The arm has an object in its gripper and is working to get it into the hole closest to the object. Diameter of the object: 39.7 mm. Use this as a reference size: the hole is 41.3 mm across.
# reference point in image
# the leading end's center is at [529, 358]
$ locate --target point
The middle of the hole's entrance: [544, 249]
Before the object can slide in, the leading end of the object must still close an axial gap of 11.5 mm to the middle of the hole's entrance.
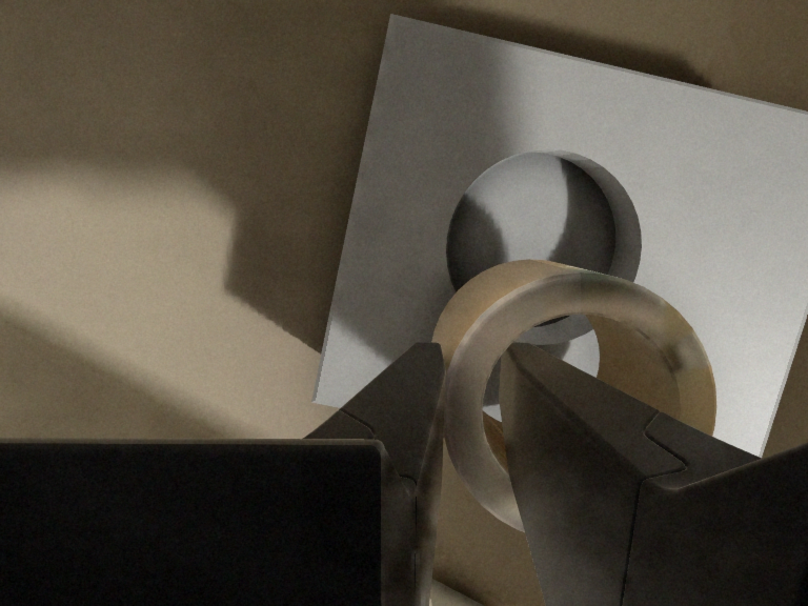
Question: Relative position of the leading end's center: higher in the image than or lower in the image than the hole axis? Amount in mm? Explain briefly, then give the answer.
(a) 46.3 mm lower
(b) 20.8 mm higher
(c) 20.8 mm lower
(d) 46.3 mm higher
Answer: Leading end at [529, 358], hole at [544, 249]
Gap along the axis ≈ 11.5 mm
Pushed straight in, it lands at [519, 345]
Its miss has a component of 96.1 px toward the bottom of the picture
Scale that way ≈ 4.62 px/mm
Offset = 96.1 / 4.62 = 20.8 mm
So: c
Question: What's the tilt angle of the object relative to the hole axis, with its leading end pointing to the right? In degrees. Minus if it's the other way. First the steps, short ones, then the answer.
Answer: Leading end at [529, 358]
10 mm back along its center line: [539, 368]
If it were straight, that would be at [539, 372]
The difference has a component of 0.6 px to the left
At about 5.35 px/mm, that's 0.6 / 5.35 = 0.1 mm
Its back end leans asin(0.1 / 10) = 1° that way, so its leading end points to the right
So: +1
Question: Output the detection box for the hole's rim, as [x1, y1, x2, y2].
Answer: [446, 149, 641, 344]
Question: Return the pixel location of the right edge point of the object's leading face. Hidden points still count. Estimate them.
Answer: [628, 358]
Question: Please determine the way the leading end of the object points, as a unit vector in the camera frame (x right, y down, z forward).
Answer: [-0.01, -0.11, 0.99]
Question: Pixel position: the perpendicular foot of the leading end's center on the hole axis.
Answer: [556, 255]
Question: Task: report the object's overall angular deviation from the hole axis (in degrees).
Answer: 4
